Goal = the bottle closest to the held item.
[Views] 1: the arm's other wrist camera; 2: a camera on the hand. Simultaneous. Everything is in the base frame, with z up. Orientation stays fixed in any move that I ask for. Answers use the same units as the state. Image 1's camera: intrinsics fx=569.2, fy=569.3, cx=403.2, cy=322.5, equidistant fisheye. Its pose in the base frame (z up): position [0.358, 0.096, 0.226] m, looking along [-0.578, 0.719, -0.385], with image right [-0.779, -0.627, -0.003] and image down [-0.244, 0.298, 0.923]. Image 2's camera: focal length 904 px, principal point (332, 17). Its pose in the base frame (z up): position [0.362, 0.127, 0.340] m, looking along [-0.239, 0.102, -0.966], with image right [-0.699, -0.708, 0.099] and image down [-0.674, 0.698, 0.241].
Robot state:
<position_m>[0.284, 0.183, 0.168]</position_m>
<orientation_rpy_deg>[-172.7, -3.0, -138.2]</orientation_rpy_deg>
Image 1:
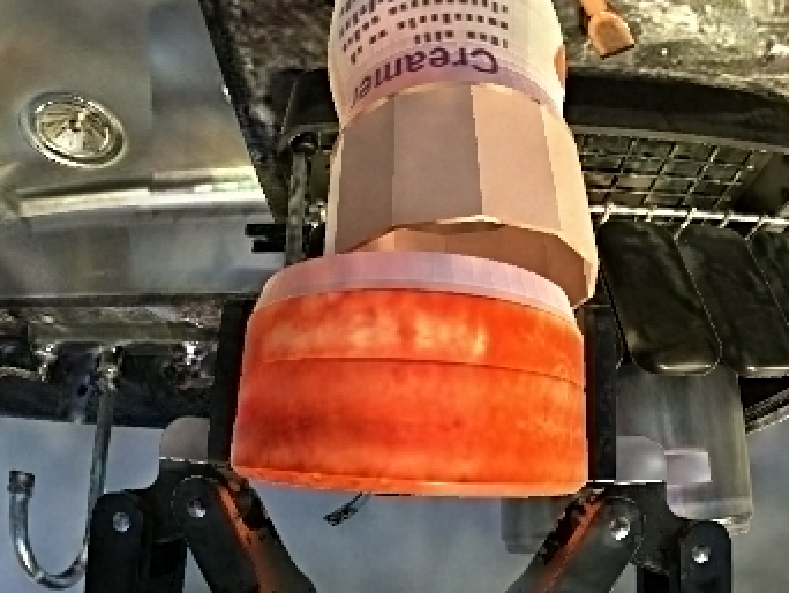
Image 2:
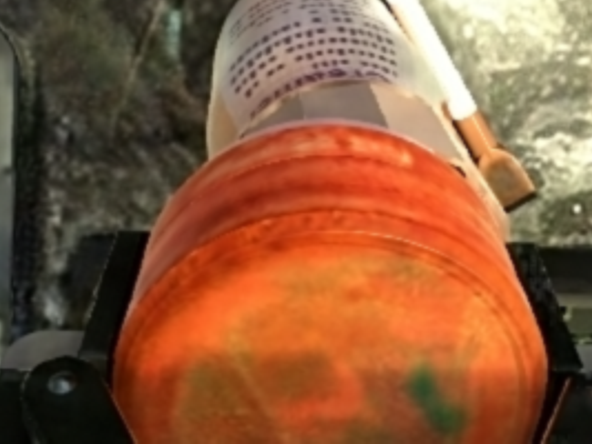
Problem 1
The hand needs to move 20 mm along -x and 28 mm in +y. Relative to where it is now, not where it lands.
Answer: [-0.020, 0.028, 0.000]

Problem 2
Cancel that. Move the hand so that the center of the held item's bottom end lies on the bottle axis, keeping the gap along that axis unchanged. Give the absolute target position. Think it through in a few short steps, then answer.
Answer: Now at [0.284, 0.183, 0.168]
Move by [-0.013, -0.001, 0.000]
x: 0.284 - 0.013 = 0.271
y: 0.183 - 0.001 = 0.182
z: 0.168 + 0.000 = 0.168
Answer: [0.271, 0.182, 0.168]
